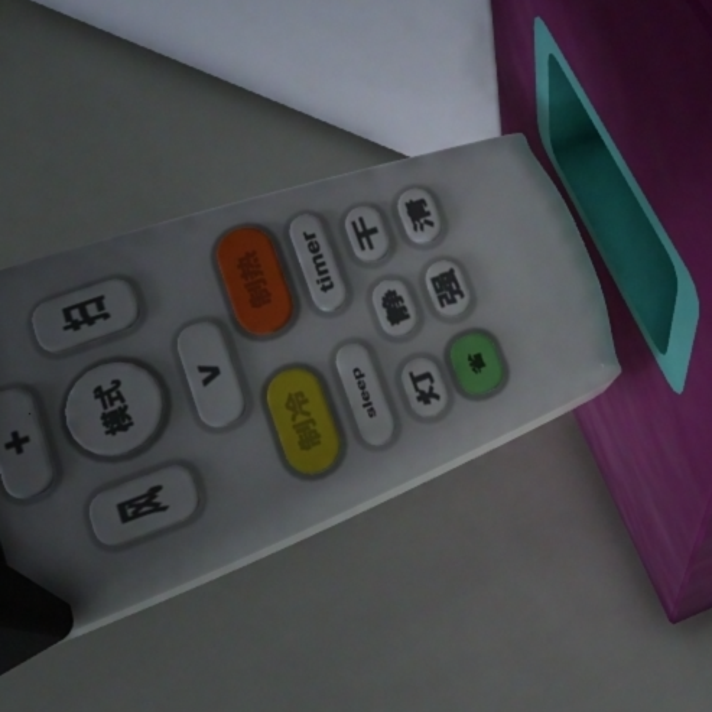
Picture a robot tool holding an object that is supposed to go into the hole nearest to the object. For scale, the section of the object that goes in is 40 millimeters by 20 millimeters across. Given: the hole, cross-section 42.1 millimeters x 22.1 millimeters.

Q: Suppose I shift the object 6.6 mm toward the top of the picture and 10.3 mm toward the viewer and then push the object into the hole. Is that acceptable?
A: Not yet. Roll the object 19° anticlockwise, as seen from its rear end. Then make that move, and slide it straight in.

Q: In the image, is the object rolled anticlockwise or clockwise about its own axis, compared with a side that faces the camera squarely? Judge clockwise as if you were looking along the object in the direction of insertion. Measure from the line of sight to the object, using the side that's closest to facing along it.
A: Anticlockwise

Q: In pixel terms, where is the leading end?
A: (579, 259)

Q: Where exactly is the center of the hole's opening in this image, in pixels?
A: (605, 202)

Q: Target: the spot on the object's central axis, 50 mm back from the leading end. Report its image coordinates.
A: (250, 378)

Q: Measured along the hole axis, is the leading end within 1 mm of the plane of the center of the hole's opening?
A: No

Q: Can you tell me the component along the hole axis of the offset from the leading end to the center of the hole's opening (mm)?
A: 3.7 mm

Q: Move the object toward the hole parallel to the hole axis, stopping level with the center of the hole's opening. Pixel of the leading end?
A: (602, 251)
